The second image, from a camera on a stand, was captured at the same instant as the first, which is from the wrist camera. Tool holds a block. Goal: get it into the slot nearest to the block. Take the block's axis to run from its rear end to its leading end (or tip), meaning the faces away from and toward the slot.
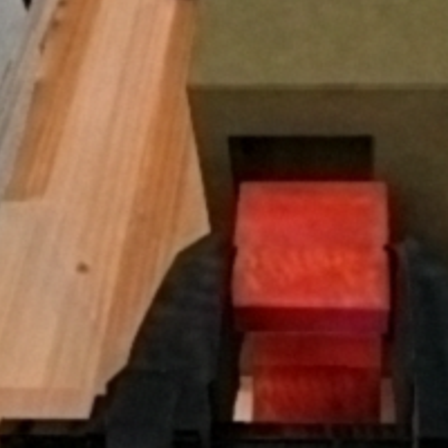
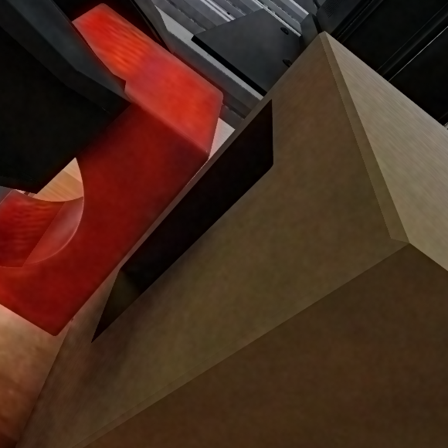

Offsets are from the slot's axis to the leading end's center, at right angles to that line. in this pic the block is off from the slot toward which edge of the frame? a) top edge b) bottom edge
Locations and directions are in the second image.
b
